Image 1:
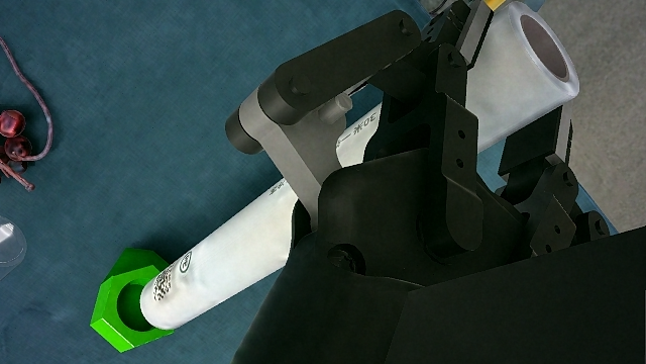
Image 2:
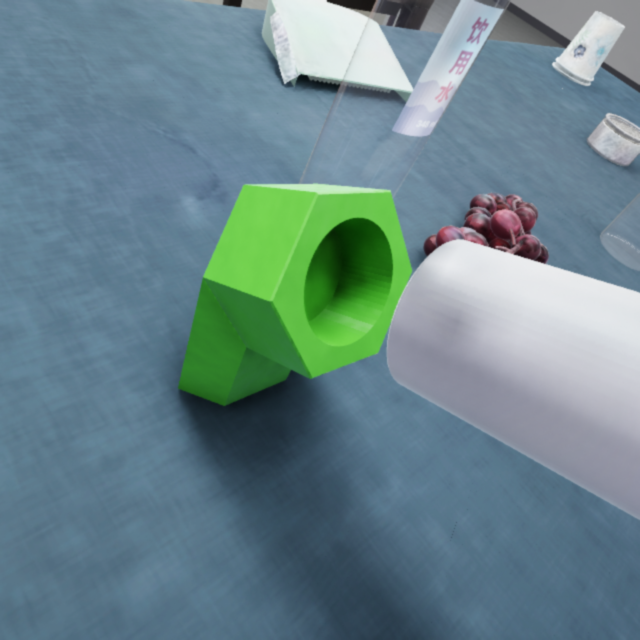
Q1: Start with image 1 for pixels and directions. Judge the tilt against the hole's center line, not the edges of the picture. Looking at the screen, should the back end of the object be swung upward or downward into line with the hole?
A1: downward
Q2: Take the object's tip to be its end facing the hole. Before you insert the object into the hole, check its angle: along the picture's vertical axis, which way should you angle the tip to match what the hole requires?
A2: Up
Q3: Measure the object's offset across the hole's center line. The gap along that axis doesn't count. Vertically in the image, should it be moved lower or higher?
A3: Higher
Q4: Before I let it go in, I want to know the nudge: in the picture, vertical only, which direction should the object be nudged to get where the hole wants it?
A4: Up
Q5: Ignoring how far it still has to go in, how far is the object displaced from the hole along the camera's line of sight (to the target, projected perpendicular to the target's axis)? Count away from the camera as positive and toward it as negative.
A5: +2.2 mm
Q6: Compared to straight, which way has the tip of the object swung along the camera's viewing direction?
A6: Toward the camera
